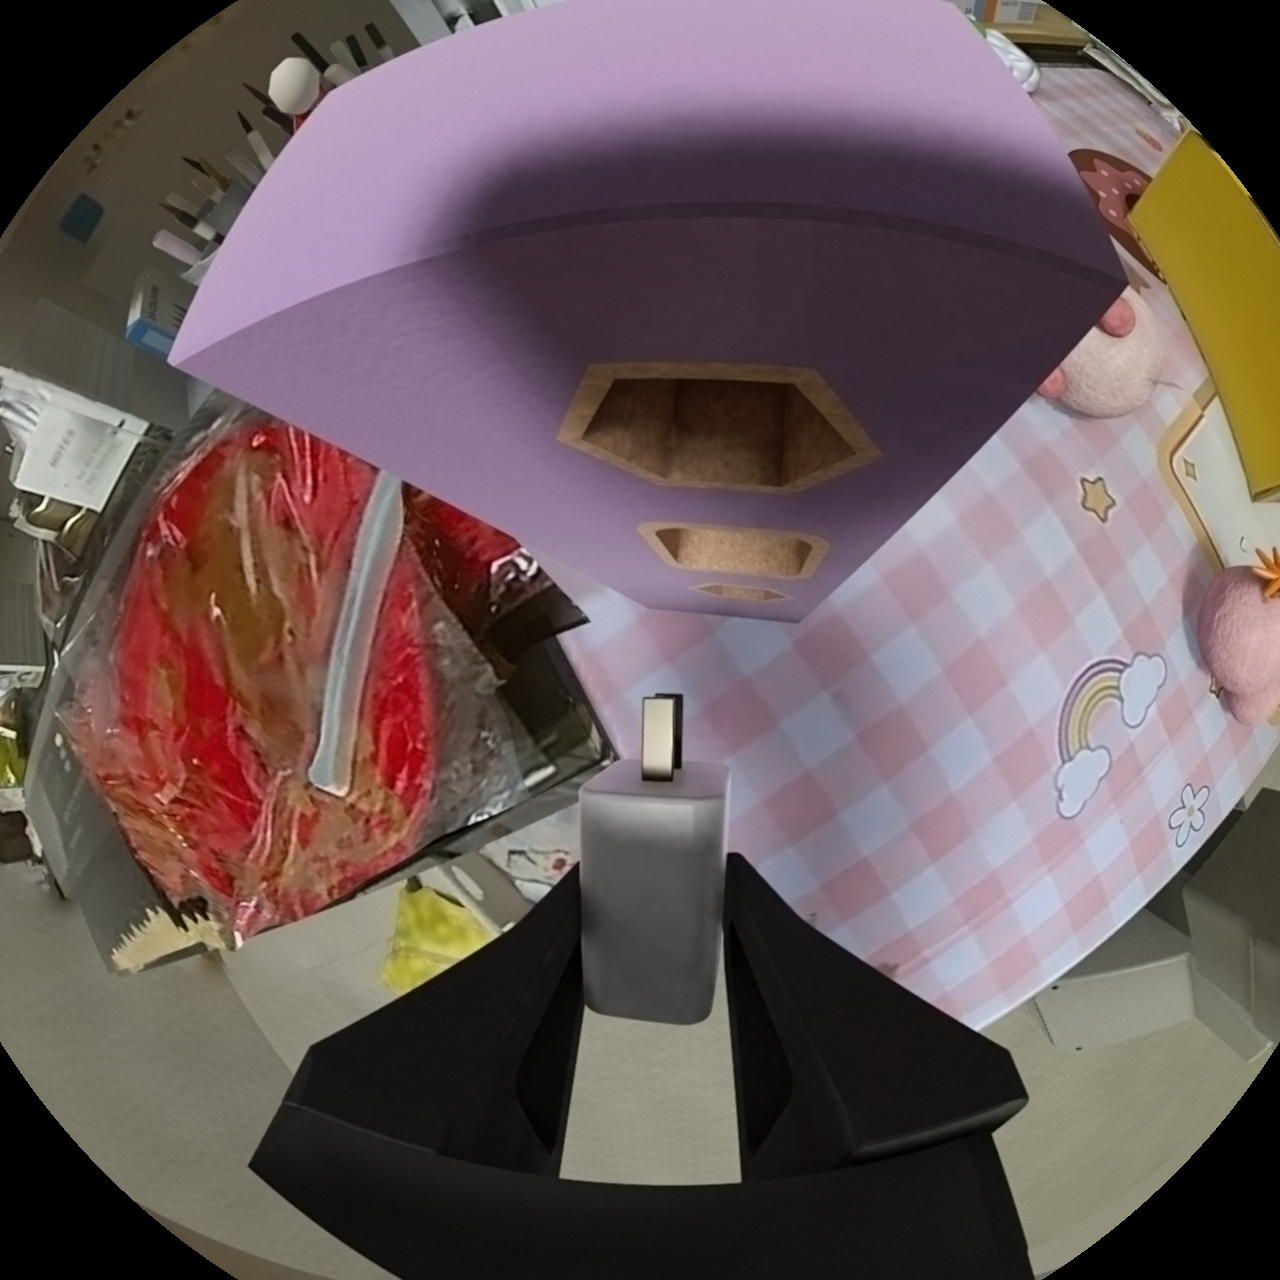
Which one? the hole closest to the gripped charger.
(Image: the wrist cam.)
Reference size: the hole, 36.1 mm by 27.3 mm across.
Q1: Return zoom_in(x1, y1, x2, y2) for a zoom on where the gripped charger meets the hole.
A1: zoom_in(260, 340, 910, 990)
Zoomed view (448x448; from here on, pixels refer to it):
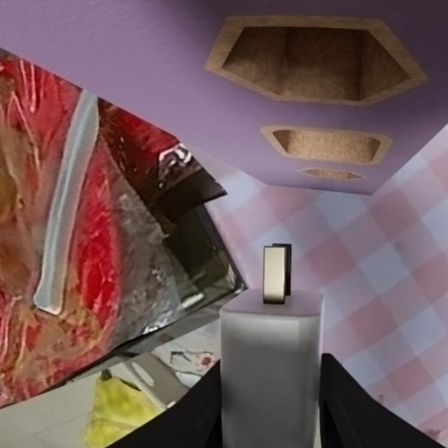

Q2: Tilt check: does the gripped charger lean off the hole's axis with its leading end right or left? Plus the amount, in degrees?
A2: Left, 6°

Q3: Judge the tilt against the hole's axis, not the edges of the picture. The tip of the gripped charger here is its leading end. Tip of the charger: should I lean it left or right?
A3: Right.

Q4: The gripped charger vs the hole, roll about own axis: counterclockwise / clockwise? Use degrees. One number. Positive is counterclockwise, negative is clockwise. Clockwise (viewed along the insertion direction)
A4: 0

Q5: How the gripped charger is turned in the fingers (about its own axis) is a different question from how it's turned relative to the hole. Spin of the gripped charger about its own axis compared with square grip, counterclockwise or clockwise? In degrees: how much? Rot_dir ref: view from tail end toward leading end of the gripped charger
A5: Counterclockwise, 9°

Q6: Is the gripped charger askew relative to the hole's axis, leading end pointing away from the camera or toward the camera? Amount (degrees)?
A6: Away, 1°

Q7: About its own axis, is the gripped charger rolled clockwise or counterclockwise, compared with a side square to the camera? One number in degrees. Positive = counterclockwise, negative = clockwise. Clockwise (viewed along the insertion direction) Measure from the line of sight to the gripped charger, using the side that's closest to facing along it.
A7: 9

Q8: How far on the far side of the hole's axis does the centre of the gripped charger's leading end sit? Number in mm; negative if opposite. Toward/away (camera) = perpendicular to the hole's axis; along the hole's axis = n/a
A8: 2.3

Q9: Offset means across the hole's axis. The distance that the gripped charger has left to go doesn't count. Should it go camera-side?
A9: Yes.

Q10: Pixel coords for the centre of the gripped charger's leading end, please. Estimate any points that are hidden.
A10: (278, 244)

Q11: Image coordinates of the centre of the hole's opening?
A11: (327, 148)

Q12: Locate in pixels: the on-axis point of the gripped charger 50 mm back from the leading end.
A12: (275, 403)

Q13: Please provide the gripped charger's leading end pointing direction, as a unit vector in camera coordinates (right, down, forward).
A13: [0.01, -1.00, 0.05]

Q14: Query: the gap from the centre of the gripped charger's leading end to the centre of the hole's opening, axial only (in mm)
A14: 28.5 mm

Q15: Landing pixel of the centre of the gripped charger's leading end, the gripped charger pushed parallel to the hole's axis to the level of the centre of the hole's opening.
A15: (289, 146)
